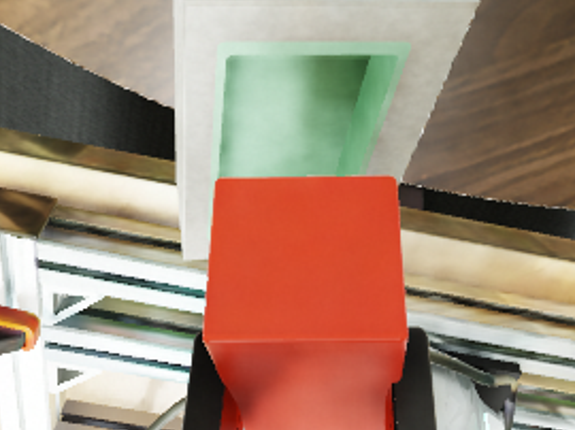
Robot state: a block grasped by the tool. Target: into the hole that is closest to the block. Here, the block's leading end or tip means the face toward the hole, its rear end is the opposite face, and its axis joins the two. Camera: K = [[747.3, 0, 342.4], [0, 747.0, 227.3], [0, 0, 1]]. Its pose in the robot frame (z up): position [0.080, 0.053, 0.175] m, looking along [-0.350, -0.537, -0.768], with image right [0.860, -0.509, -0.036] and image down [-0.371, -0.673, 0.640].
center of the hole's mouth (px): x=294, y=156
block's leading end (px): x=314, y=260
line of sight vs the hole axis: 55.7°
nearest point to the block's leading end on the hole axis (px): x=313, y=260
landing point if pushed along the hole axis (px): x=294, y=156
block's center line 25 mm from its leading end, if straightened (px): x=336, y=384

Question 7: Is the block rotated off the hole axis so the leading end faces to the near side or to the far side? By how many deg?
far side, 2.1°

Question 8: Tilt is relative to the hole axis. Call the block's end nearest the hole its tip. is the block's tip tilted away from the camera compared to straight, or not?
yes

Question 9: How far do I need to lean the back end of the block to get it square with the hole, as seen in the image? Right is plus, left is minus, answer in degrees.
9.6°

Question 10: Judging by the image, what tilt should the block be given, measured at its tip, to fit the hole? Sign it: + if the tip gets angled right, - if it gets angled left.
-9.6°

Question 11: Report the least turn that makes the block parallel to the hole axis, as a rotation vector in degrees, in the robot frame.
[6, 7, 3]

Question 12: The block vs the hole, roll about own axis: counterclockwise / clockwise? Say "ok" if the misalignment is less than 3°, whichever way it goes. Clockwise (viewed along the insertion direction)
counterclockwise

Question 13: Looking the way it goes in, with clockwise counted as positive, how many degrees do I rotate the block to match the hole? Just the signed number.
+11.1

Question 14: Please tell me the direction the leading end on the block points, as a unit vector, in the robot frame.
[0.13, 0.31, -0.94]

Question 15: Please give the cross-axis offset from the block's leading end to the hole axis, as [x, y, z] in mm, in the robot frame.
[-0.2, 0.0, 0.0]

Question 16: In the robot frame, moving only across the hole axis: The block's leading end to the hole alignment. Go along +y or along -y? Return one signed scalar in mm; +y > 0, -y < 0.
0.0
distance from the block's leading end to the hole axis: 0.2 mm
